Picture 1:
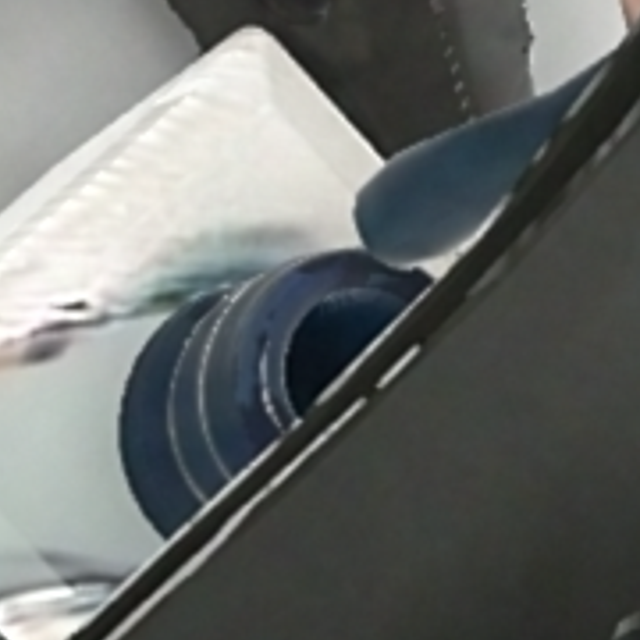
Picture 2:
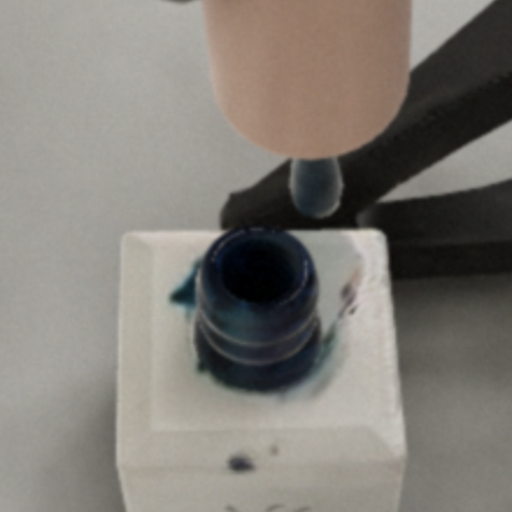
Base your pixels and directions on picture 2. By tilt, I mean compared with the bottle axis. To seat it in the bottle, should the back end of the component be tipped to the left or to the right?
right
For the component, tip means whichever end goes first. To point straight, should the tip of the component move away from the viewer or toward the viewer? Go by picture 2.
toward
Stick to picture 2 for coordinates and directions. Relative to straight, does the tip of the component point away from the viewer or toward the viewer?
away
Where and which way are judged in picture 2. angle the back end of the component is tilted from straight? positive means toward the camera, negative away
+13°
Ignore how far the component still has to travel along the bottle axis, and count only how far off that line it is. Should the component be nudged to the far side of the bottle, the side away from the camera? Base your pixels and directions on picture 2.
No
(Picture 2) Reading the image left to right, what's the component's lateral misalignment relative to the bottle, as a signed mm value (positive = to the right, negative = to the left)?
+5 mm
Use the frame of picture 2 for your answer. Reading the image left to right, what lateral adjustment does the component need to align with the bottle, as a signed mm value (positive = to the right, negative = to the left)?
-5 mm
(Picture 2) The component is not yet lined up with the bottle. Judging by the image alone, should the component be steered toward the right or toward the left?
Toward the left
